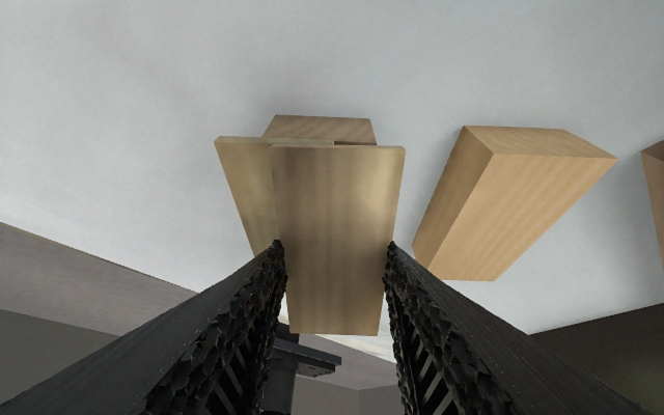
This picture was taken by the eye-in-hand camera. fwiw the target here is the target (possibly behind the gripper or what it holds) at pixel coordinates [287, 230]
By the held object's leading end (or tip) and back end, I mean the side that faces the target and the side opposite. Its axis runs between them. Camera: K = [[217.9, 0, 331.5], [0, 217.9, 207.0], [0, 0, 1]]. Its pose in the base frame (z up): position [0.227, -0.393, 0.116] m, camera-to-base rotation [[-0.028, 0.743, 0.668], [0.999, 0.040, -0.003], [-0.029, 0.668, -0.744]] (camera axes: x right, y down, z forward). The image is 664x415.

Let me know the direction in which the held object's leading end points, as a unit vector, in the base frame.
[0.28, 0.01, -0.96]
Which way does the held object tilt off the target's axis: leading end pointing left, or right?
Right
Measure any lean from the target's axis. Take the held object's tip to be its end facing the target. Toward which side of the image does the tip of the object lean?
Right
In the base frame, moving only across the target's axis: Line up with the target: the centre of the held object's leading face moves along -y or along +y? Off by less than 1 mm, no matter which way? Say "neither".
-y
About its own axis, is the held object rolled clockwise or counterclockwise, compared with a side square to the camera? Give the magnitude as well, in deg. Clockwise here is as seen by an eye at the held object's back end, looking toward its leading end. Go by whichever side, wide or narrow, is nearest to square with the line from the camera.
Counterclockwise, 1 deg
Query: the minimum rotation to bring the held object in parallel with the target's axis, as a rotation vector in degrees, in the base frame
[-1, 16, 0]
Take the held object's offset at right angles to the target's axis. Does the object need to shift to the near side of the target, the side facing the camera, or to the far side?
far
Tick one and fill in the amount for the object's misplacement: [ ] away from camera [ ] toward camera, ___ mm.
Toward camera, 7.8 mm
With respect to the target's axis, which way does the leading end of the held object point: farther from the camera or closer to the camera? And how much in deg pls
Farther, 16 deg
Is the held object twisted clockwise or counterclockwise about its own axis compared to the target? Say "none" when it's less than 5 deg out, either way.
none
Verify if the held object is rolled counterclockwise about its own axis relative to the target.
Yes
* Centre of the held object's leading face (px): [335, 254]
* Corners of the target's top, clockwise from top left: [211, 141], [334, 146], [329, 280], [260, 277]
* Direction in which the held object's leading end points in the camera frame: [0.03, -0.43, 0.90]
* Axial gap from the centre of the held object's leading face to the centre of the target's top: 0.0176 m
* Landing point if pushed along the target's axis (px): [335, 226]
